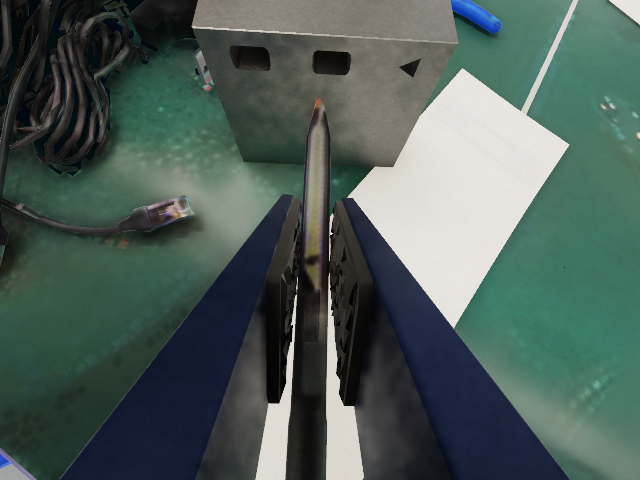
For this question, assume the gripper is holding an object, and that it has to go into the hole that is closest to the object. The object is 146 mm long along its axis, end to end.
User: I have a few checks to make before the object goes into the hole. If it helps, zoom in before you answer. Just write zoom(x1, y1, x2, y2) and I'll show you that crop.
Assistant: zoom(240, 10, 390, 160)
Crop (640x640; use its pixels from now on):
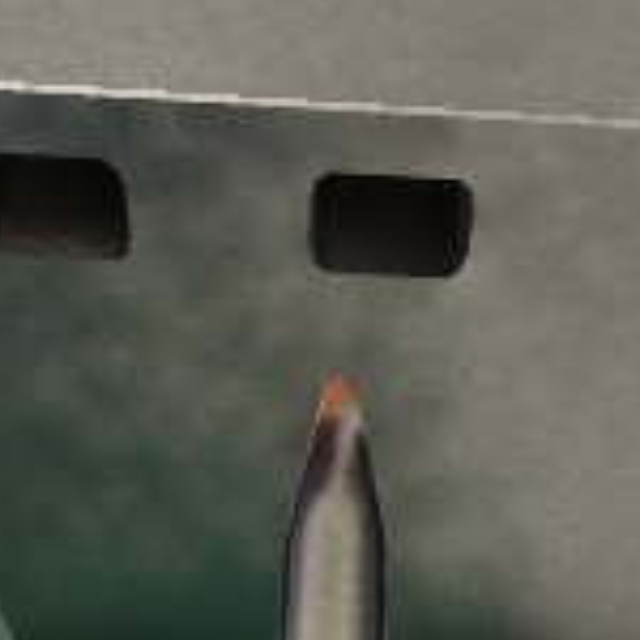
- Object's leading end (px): (341, 380)
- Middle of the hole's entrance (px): (390, 228)
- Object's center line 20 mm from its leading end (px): (335, 554)
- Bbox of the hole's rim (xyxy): [308, 170, 479, 280]
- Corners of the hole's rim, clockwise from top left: (309, 170), (479, 180), (464, 280), (308, 271)
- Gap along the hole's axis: 12.6 mm
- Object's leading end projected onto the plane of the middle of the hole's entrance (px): (344, 282)
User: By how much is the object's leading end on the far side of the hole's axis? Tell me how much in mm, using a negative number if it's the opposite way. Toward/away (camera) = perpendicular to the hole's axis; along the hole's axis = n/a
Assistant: +6.0
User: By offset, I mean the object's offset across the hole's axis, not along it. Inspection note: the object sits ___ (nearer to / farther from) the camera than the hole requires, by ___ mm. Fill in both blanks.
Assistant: Farther from, 6.0 mm
